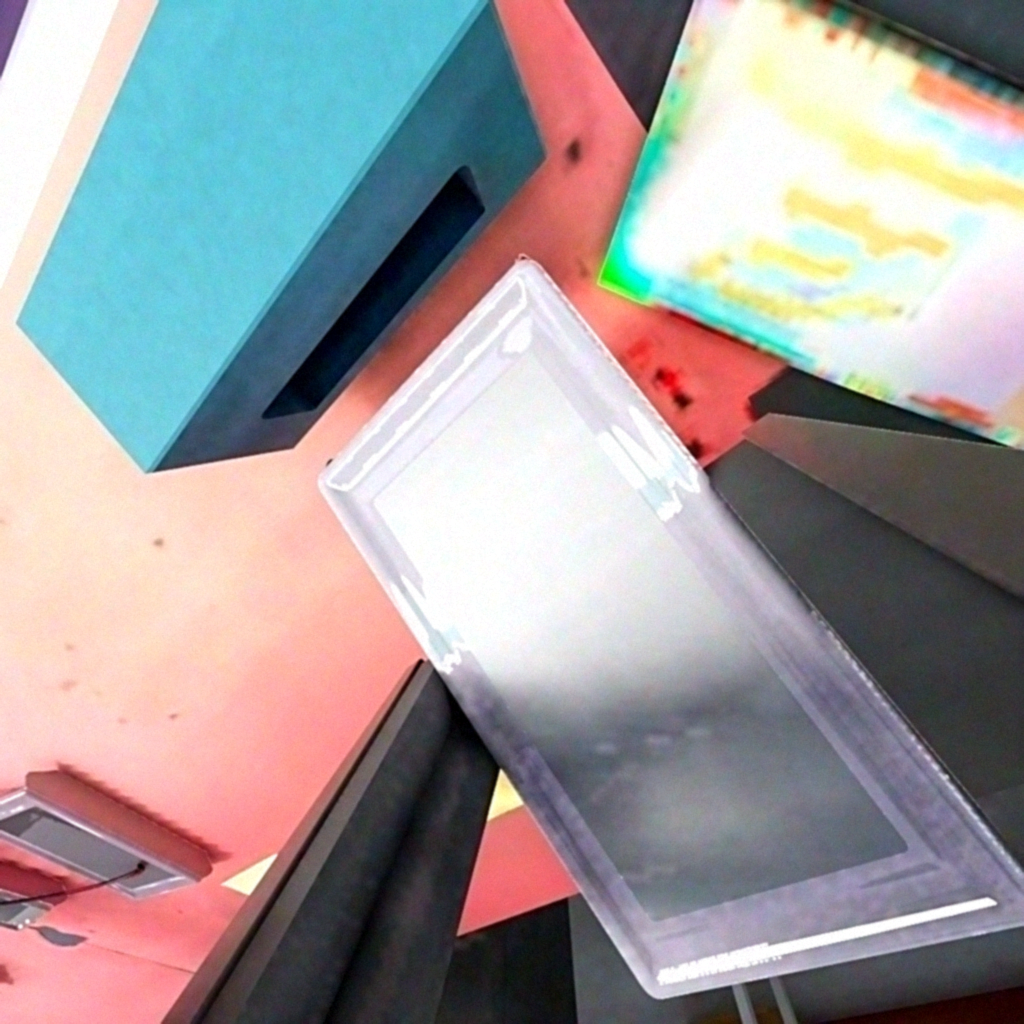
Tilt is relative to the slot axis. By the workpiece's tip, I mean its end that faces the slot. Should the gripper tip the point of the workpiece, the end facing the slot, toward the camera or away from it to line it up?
Toward the camera
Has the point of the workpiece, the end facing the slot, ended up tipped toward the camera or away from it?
Away from it
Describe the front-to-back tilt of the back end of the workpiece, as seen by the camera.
Leaning toward the camera
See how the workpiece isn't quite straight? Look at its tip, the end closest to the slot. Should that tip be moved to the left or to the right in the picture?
Left
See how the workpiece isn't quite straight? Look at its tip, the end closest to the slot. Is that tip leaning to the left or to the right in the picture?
Right
